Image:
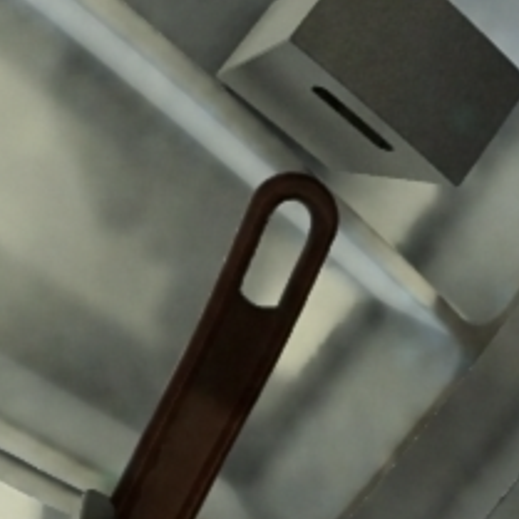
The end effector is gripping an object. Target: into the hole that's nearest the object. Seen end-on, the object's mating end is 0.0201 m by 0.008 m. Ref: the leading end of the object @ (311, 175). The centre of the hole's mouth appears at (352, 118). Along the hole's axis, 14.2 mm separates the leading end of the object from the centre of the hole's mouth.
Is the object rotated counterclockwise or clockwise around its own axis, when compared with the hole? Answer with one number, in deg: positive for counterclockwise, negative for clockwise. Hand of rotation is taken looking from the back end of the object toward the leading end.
5
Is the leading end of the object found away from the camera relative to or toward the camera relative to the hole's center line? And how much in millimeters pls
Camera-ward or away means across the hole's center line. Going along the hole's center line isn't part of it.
Hard to tell from this view: probably between 3.0 mm toward and 7.0 mm away. A closer look or another angle would help.
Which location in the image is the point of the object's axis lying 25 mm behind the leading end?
(262, 282)
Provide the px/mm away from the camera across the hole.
1.1
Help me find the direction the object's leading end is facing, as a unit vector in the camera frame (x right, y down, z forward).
[0.42, -0.91, -0.05]
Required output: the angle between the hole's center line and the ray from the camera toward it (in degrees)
77
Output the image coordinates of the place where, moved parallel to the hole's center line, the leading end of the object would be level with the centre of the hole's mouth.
(350, 124)
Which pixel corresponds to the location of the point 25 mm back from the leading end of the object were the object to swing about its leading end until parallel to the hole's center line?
(240, 269)
